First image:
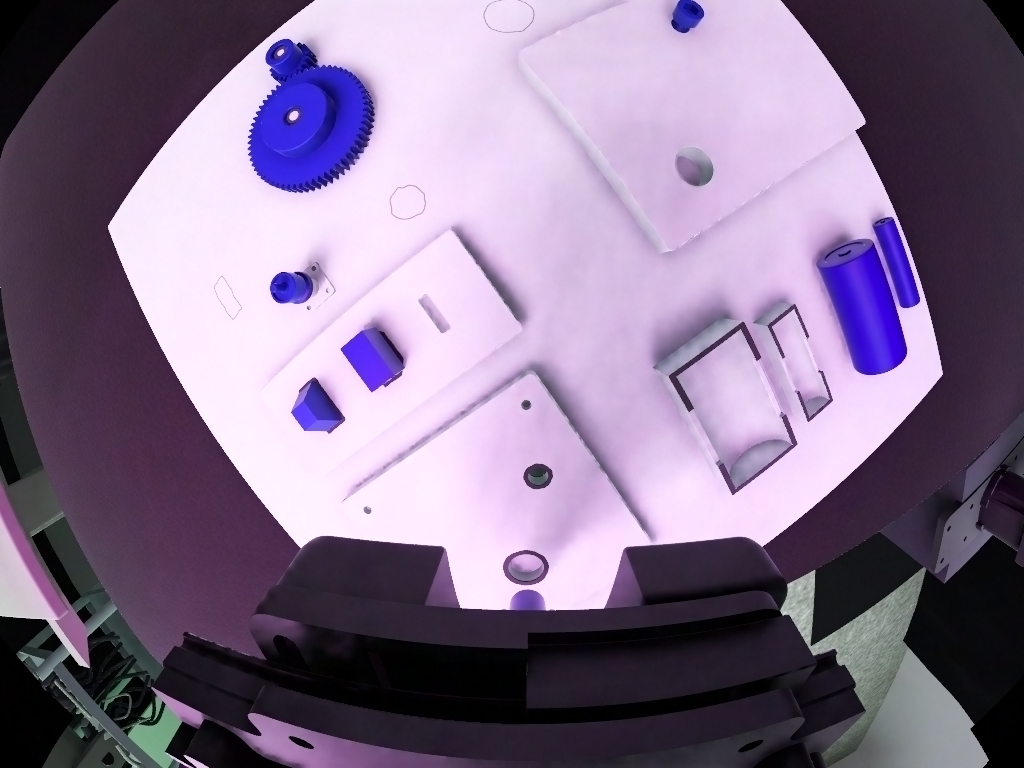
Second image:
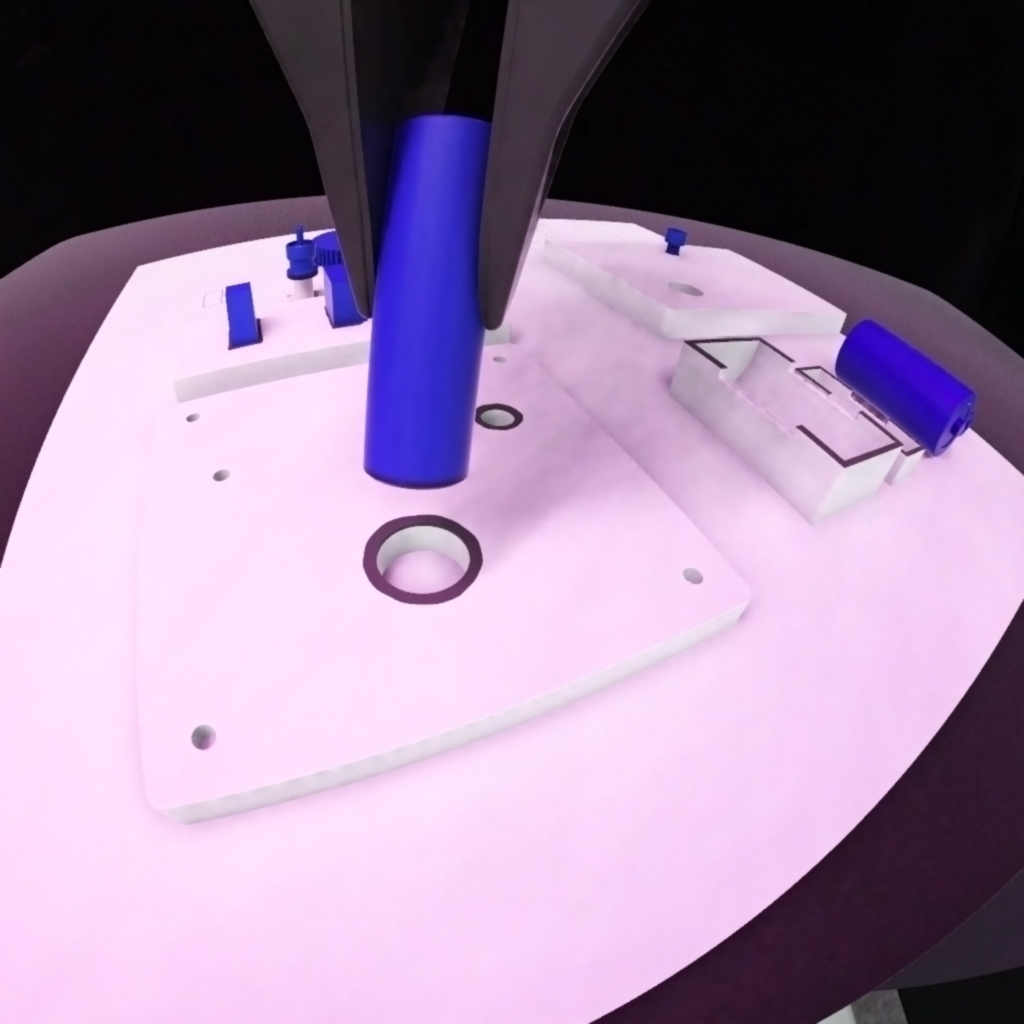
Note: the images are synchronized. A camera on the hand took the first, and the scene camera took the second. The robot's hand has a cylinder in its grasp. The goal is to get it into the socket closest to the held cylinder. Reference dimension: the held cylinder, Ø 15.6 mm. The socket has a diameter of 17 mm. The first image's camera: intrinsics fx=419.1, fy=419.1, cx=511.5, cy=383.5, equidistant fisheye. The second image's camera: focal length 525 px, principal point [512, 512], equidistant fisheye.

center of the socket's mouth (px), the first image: [526, 568]
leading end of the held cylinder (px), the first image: [527, 604]
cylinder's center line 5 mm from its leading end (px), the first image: [527, 609]
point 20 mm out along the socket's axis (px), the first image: [526, 595]
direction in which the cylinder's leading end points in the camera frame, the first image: [0.03, 0.14, 0.99]
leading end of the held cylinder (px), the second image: [415, 471]
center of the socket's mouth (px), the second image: [423, 556]
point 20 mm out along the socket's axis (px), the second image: [420, 470]
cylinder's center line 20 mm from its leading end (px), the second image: [427, 334]
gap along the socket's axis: 23 mm
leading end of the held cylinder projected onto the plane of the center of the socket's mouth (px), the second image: [419, 571]
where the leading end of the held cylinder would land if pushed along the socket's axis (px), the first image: [527, 574]

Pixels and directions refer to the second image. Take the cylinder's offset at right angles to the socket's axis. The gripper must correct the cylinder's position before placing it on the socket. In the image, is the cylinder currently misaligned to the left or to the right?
To the left

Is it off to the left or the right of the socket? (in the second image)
left

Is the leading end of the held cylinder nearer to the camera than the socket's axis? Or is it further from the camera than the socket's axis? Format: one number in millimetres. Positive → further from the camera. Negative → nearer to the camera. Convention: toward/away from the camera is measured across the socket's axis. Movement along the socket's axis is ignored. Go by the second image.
-4

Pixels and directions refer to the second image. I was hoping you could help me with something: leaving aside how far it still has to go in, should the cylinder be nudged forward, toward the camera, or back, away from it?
back

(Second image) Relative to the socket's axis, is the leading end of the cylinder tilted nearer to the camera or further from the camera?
nearer

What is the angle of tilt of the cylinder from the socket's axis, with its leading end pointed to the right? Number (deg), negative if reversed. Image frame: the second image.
-5

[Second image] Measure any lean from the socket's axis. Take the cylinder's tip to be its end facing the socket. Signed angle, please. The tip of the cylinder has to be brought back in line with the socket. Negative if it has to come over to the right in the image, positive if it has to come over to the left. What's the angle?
-5°

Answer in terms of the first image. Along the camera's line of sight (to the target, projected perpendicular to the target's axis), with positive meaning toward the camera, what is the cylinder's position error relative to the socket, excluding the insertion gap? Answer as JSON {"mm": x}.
{"mm": -4}
